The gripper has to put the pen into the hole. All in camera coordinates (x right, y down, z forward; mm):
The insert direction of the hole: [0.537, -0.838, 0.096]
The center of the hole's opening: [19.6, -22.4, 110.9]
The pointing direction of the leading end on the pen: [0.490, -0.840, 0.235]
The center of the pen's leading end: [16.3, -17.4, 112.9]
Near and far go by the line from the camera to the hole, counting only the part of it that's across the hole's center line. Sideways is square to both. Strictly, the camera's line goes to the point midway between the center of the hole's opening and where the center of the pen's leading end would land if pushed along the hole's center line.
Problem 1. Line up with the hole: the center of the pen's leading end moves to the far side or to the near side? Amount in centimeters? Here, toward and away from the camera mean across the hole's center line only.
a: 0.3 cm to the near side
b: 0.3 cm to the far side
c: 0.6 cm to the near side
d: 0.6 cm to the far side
a
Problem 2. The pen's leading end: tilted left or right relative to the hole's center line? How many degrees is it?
Left, 3°
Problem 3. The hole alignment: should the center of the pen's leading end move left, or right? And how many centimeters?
0.0 cm
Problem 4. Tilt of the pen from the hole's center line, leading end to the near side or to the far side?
Far side
